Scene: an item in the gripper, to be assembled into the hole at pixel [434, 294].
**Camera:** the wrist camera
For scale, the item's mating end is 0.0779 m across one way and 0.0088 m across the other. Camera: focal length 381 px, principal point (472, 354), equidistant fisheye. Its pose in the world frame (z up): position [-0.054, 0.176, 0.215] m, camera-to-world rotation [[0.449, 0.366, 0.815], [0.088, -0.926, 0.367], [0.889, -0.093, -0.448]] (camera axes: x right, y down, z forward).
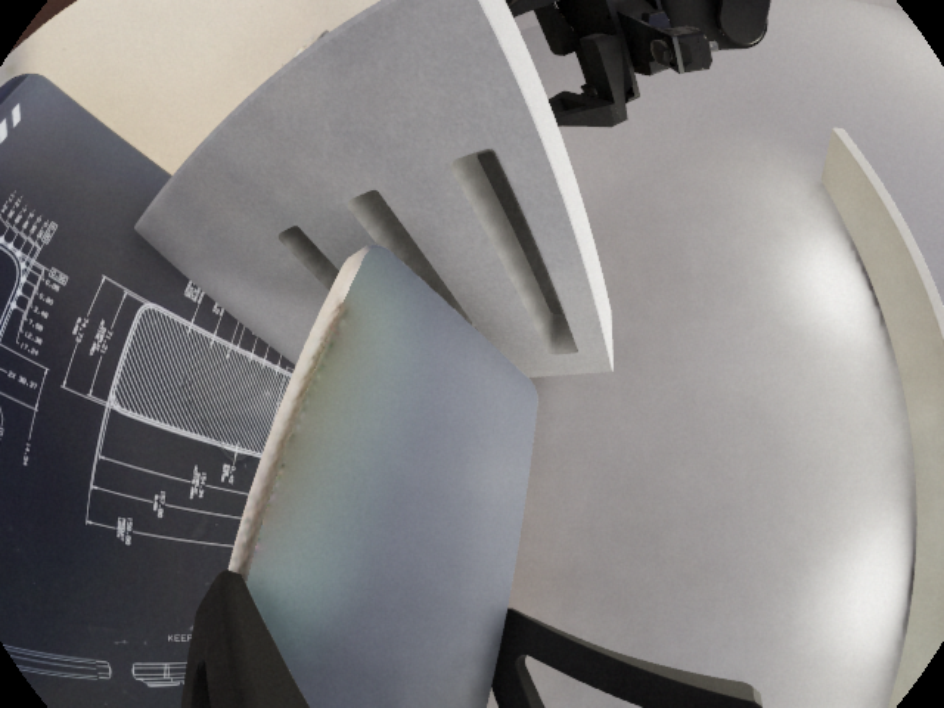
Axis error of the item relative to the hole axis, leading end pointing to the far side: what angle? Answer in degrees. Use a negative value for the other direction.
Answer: 0
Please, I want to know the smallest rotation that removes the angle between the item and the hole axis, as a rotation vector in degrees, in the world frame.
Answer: [-1, 0, 1]
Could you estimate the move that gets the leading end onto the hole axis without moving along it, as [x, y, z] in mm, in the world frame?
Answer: [-3.3, 0.6, -10.7]
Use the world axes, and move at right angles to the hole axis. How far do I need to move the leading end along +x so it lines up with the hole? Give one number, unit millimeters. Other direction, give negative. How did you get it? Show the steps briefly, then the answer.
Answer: Move right ≈ -10.6 mm, along [0.60, -0.11, 0.80]
Move to the far side ≈ 3.8 mm, along [0.78, -0.14, -0.61]
x: -10.6 × 0.6 + 3.8 × 0.78 = -3.4 mm
Answer: -3.4
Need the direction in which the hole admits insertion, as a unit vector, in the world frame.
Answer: [0.18, 0.98, 0.00]
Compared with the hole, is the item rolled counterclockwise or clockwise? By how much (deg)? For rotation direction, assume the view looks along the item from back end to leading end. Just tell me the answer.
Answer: Counterclockwise, 12°
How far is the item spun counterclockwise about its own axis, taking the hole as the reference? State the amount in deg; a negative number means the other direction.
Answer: 12
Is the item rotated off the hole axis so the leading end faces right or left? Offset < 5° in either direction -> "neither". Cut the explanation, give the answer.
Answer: neither
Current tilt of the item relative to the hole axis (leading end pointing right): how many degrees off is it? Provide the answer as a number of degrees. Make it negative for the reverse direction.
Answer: 1
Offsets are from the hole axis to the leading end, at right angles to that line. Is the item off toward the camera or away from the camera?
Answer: toward the camera
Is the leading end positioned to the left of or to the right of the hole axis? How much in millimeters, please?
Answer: Right, 10.6 mm
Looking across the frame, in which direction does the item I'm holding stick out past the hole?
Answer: To the right.
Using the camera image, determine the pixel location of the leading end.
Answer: (462, 328)
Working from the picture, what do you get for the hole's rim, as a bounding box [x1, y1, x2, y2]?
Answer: [343, 188, 498, 362]
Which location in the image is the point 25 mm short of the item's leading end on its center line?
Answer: (443, 408)
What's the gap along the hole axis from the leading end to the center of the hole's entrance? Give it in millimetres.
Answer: 12.3 mm
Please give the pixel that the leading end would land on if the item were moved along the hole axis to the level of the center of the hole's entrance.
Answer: (470, 295)
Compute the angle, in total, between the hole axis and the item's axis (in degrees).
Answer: 1°
